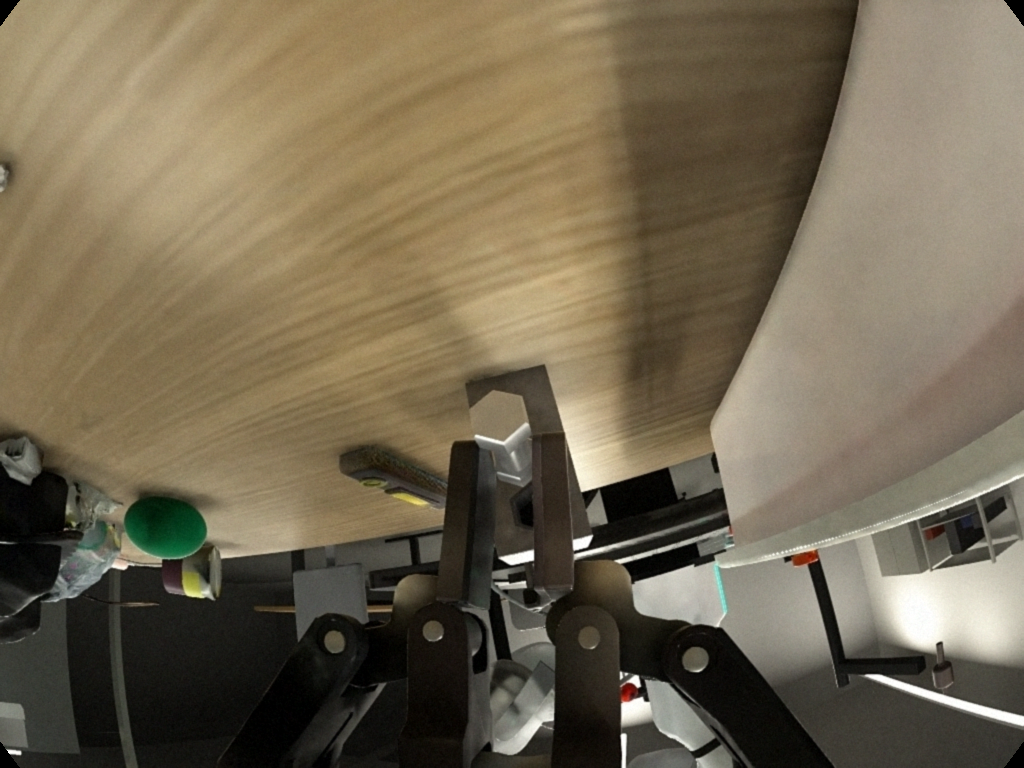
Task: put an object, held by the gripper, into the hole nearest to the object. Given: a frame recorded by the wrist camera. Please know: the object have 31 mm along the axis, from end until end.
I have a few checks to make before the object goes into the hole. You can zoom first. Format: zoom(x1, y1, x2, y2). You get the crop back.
zoom(460, 390, 650, 580)
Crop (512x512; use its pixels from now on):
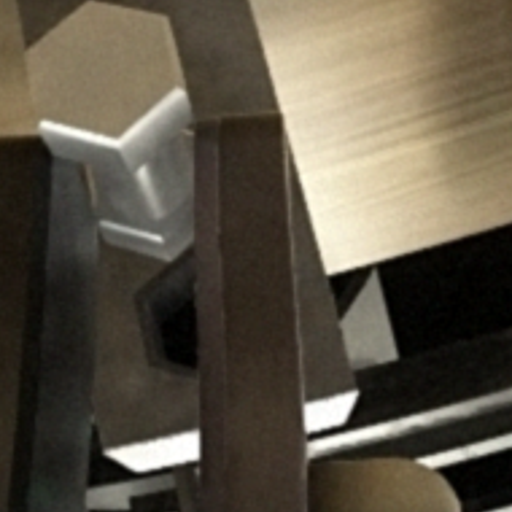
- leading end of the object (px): (158, 200)
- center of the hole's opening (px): (205, 315)
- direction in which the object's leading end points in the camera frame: [0.15, 0.49, 0.86]
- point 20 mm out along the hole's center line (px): (193, 279)
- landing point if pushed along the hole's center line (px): (185, 278)

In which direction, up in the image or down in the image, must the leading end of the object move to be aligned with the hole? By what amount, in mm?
down, 5.0 mm

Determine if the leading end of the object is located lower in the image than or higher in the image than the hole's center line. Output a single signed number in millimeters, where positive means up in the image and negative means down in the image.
5.0

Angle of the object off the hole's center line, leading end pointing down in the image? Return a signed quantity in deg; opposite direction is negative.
2

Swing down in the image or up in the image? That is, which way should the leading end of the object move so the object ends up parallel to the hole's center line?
up
